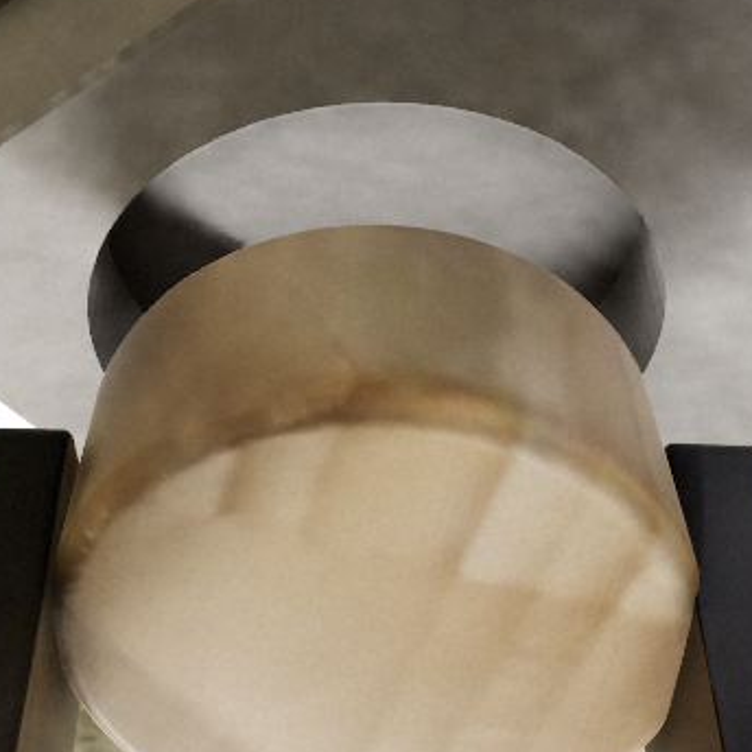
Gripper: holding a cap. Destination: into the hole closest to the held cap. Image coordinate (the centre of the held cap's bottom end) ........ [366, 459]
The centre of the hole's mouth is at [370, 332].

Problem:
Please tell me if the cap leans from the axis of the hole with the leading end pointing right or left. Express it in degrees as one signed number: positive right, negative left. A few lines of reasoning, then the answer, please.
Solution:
Leading end at [366, 459]
20 mm back along its center line: [367, 627]
If it were straight, that would be at [371, 658]
The difference has a component of 2.5 px left
At about 12.81 px/mm, that's 2.5 / 12.81 = 0.2 mm
Its rear end leans asin(0.2 / 20) = 1° that way, so its leading end points right
So: 1
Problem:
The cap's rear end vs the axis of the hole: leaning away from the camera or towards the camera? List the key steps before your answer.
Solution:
If it were straight, the cap would be seen about 52° from end-on
It's seen about 41° from end-on
Its rear end leans 52 - 41 = 11° towards the camera, so its leading end points away from the camera
So: Towards
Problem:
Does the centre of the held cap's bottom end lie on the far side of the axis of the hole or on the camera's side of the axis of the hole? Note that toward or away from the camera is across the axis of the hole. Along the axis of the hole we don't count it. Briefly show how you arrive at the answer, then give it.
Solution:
Leading end at [366, 459], hole at [370, 332]
Gap along the axis ≈ 13.1 mm
Pushed straight in, it lands at [364, 350]
Its miss has a component of 17.5 px away from the camera
Scale that way ≈ 7.11 px/mm
Offset = 17.5 / 7.11 = 2.5 mm
So: Far side
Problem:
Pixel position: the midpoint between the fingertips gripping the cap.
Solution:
[366, 481]
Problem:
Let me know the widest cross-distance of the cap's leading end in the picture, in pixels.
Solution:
559 px
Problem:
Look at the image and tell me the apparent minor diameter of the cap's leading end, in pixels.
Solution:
424 px
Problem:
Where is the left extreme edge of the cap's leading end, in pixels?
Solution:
[95, 461]
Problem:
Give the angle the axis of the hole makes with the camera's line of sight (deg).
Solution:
47°
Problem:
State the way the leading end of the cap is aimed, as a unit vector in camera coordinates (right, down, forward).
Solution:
[0.08, -0.60, 0.80]
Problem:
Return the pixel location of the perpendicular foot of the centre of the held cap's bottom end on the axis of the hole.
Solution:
[373, 441]
